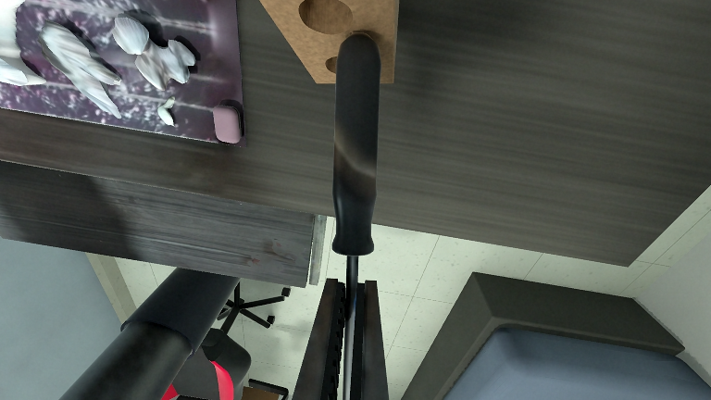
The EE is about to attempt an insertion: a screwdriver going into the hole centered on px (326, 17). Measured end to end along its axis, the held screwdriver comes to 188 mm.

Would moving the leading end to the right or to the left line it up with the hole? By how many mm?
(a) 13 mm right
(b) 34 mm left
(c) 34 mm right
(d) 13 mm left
d
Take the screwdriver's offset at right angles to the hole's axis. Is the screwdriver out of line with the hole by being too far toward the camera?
No
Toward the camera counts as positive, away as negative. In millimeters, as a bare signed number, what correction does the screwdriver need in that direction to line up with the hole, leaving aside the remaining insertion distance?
9
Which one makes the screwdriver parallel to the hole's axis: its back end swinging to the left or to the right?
left
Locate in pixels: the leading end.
(359, 37)
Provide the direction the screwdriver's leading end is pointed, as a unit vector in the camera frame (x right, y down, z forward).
[0.03, -1.00, -0.04]
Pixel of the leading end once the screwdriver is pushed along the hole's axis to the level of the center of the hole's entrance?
(359, 36)
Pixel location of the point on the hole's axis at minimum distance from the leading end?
(326, 18)
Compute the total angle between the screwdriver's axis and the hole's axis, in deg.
1.8
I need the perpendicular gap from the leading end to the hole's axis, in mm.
16
